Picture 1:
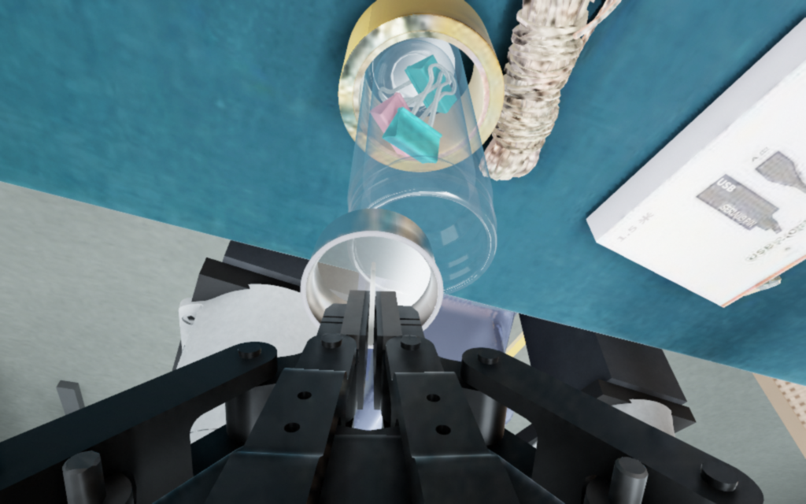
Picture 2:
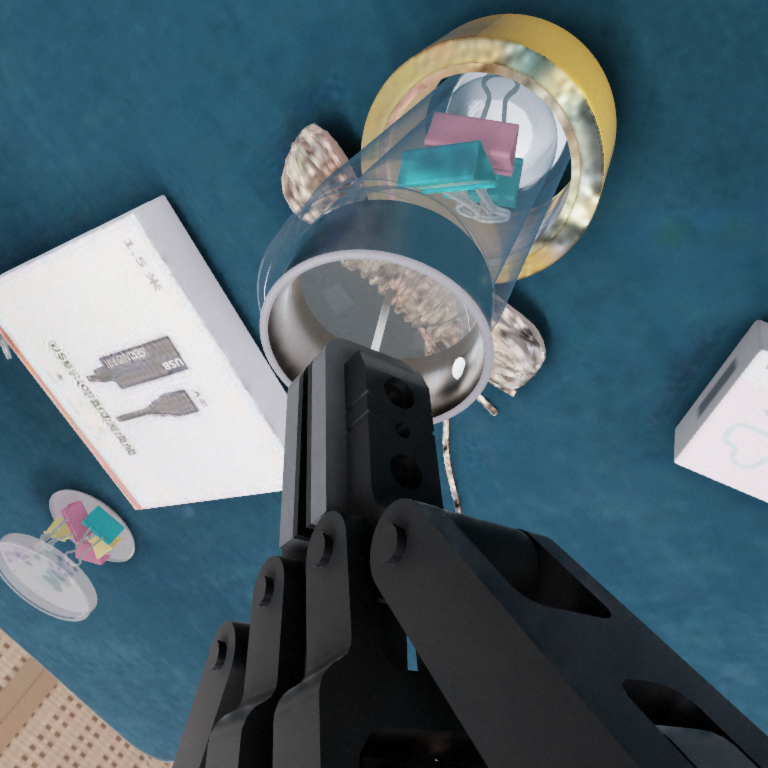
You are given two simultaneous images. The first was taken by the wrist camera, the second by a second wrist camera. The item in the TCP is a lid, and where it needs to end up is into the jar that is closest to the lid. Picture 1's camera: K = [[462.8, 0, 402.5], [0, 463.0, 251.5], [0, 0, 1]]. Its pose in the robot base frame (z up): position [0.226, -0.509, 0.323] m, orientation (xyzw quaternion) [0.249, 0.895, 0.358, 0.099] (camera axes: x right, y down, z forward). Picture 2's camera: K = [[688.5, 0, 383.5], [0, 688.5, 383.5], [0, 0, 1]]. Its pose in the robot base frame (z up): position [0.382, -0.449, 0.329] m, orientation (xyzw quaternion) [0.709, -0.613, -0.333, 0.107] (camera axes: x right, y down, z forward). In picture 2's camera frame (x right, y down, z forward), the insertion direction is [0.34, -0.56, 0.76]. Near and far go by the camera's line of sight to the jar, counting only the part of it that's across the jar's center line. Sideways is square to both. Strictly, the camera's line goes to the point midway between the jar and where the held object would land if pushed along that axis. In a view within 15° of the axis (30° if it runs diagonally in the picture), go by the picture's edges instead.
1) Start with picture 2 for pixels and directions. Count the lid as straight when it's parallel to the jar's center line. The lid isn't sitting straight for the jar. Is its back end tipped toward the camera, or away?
Away
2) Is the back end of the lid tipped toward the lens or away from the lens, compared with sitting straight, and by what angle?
Away from the lens, 2°
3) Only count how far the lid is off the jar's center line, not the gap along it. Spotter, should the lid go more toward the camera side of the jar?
No
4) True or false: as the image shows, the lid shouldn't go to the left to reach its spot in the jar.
False
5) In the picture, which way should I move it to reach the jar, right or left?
left
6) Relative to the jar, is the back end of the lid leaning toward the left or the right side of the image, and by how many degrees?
Toward the right side, 13 degrees
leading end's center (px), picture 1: [373, 262]
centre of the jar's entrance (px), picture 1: [422, 250]
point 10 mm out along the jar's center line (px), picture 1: [422, 267]
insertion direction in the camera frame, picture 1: [0.00, -0.69, 0.72]
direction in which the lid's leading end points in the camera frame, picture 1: [-0.04, -0.50, 0.86]
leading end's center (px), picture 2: [390, 289]
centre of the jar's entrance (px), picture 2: [359, 321]
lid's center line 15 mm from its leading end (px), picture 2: [379, 330]
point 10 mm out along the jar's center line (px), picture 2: [345, 341]
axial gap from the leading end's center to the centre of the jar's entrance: 8 mm
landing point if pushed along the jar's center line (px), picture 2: [401, 274]
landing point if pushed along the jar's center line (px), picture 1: [374, 248]
